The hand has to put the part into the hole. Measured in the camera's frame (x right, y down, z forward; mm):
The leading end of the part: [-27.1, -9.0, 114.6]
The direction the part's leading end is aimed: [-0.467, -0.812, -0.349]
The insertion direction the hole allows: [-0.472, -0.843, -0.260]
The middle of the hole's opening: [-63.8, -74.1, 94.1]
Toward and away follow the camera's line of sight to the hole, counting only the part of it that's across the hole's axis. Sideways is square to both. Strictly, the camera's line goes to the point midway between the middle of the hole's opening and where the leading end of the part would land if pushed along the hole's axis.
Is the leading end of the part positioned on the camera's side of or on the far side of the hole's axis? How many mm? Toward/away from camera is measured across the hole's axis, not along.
0 mm

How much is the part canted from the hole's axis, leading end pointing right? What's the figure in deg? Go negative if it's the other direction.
-1.5

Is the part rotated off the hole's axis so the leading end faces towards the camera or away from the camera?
towards
